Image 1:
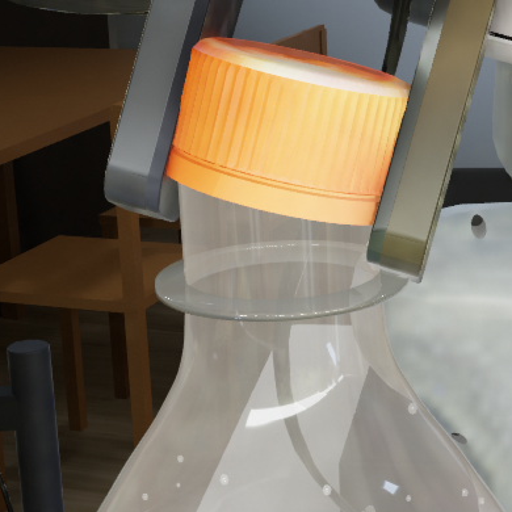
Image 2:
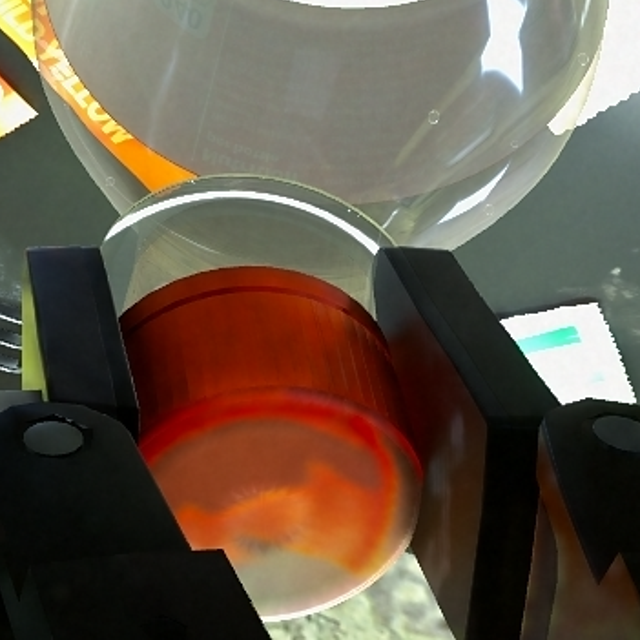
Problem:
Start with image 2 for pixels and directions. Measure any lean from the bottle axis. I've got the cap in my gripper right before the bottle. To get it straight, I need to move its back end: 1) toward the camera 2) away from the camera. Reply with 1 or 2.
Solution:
2

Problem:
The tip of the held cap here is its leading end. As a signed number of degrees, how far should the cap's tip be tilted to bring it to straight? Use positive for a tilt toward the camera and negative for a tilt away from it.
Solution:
+7°

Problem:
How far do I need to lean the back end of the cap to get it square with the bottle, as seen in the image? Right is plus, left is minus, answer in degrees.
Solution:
-14°

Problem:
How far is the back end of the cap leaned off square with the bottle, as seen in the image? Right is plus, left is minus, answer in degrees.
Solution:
14°

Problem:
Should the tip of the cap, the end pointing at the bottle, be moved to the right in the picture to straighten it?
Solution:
Yes
